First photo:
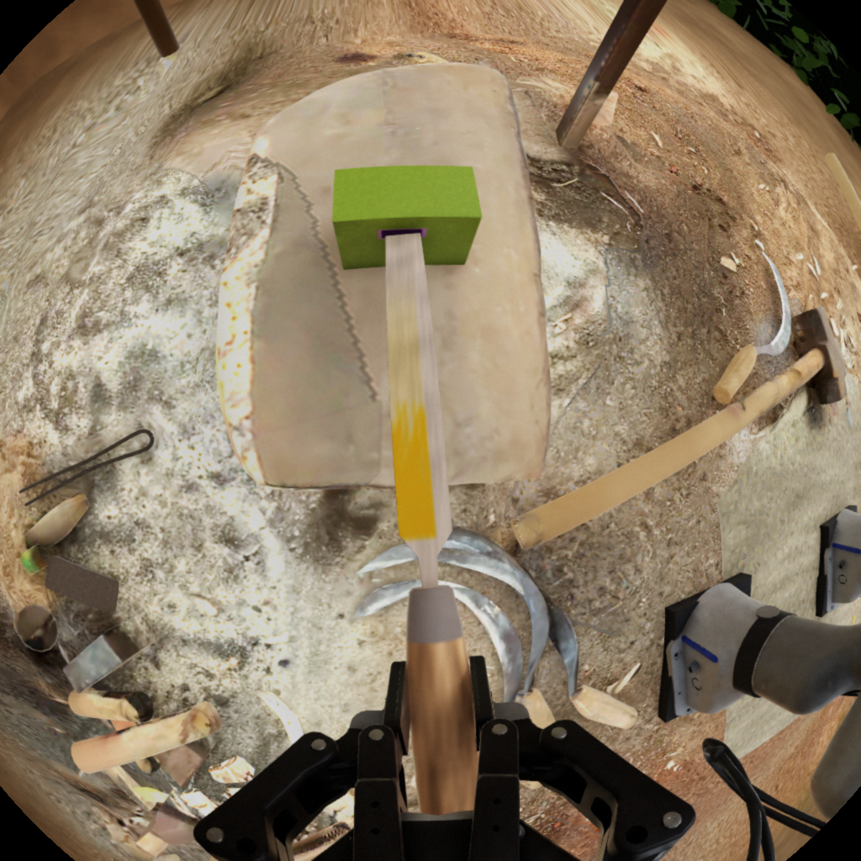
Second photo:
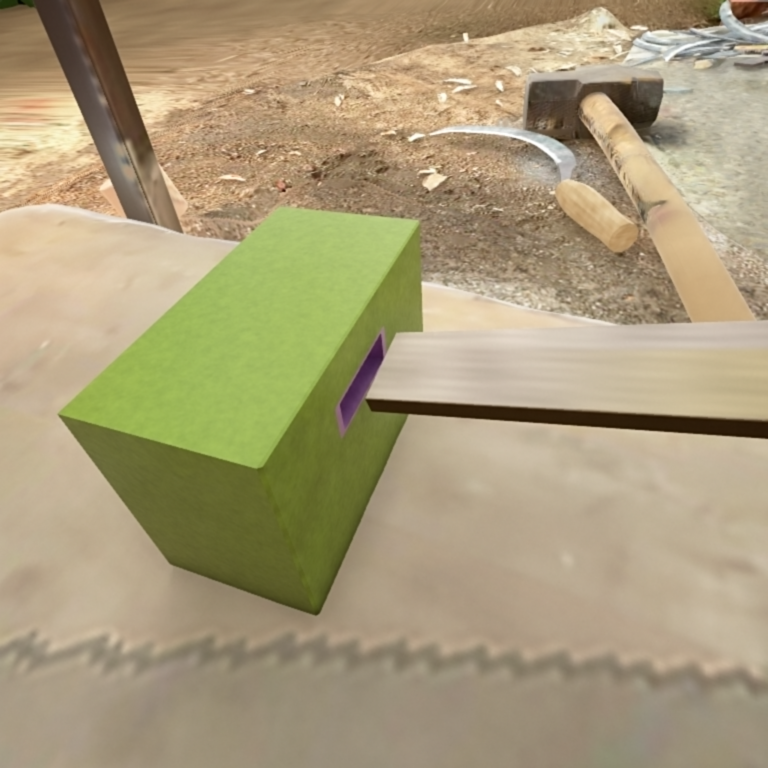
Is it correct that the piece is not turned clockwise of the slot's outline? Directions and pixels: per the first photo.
Yes
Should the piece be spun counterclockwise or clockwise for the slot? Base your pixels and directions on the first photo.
Clockwise
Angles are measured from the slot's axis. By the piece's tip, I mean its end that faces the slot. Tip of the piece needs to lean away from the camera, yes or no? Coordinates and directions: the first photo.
No
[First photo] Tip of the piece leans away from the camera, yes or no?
Yes
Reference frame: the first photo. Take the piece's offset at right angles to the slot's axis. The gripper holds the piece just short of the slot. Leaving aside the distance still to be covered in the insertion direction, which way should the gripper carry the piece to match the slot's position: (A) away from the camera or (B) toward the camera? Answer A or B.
A
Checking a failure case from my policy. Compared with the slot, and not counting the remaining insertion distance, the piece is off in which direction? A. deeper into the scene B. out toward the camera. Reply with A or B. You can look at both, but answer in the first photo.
B
